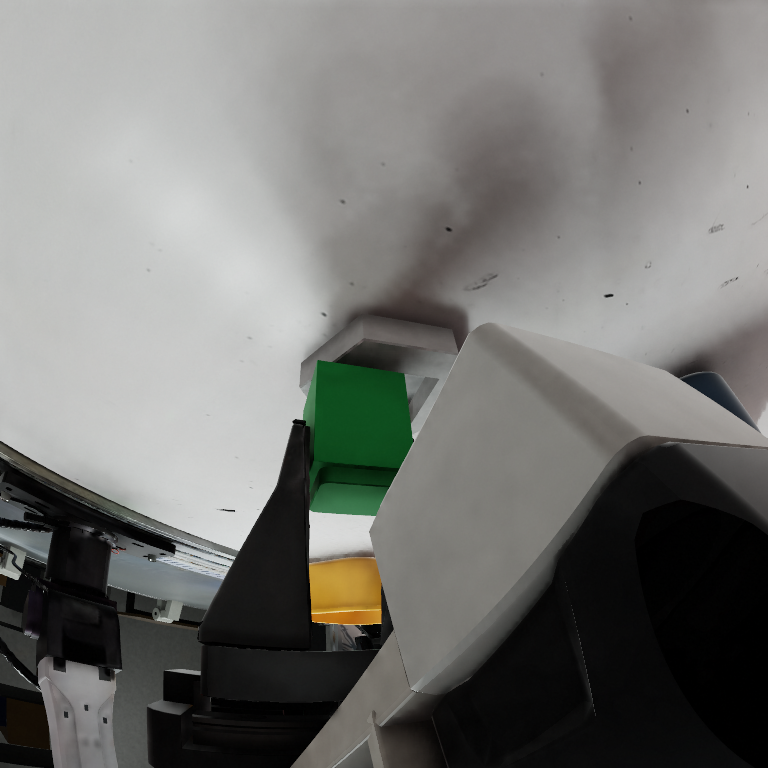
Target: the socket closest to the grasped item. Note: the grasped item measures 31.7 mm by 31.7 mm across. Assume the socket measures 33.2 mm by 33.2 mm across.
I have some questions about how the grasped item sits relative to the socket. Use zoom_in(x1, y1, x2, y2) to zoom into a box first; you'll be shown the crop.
zoom_in(240, 200, 570, 530)
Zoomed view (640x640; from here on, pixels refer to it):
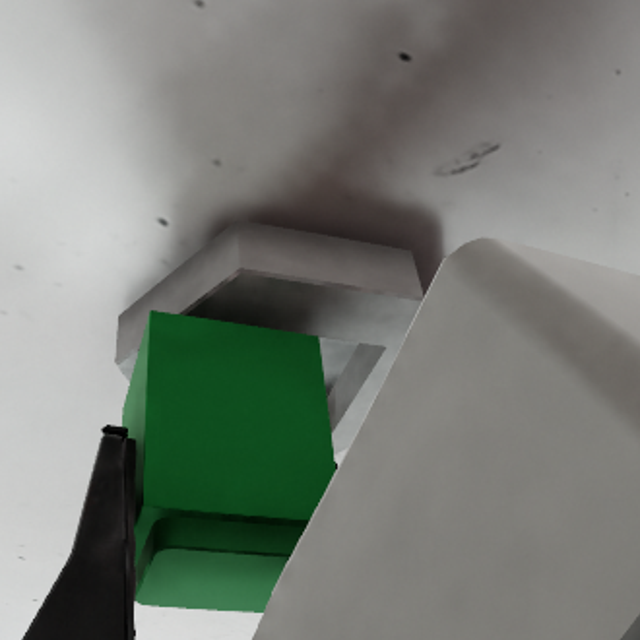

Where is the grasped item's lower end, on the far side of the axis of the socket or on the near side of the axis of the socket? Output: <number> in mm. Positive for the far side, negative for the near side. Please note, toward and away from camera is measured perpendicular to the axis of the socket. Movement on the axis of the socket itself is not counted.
-13.0

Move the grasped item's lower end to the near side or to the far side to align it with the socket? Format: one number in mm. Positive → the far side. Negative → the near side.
13.0

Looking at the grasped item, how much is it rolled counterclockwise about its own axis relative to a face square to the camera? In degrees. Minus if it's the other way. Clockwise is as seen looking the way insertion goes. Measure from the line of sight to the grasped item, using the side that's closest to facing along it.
-15

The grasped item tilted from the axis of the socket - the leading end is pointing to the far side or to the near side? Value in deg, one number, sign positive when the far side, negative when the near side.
0

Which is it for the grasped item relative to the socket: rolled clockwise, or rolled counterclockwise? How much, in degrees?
clockwise, 1°

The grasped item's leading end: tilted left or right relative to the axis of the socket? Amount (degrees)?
0°

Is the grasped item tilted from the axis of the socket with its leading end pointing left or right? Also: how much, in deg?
0°

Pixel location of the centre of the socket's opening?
(285, 385)

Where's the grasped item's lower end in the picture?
(215, 374)

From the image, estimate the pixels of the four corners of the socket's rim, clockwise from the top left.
(228, 325), (387, 346), (332, 433), (193, 419)

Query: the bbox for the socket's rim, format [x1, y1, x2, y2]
[193, 325, 387, 433]

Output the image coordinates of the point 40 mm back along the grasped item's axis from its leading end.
(221, 566)

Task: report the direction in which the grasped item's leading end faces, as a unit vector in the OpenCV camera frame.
[-0.07, -0.79, 0.61]

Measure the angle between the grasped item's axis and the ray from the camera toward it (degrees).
53°

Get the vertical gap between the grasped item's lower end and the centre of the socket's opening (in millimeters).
5.7 mm

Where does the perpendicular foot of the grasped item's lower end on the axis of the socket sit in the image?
(287, 407)

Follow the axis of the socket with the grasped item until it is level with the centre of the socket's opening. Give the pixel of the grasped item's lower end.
(214, 351)
